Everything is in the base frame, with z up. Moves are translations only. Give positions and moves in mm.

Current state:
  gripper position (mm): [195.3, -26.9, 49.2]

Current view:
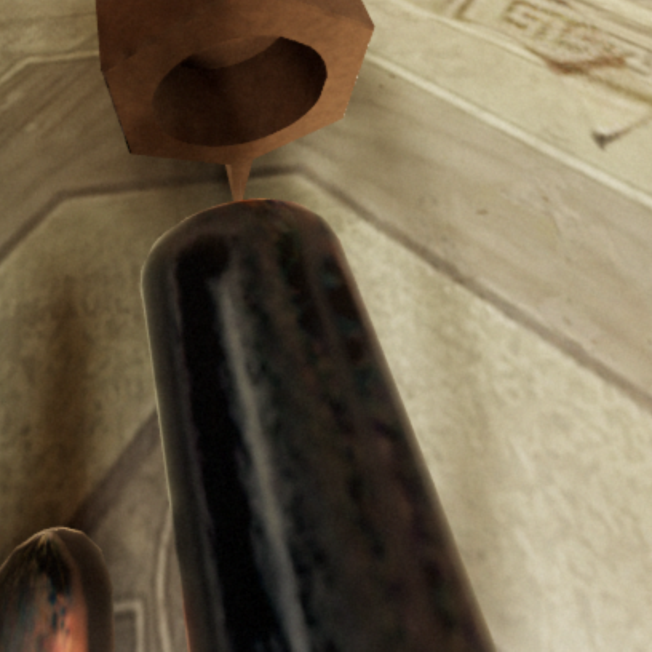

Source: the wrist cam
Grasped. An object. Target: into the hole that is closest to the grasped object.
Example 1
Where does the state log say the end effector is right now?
[195.3, -26.9, 49.2]
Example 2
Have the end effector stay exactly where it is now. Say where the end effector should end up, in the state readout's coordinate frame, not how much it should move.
[195.3, -26.9, 49.2]
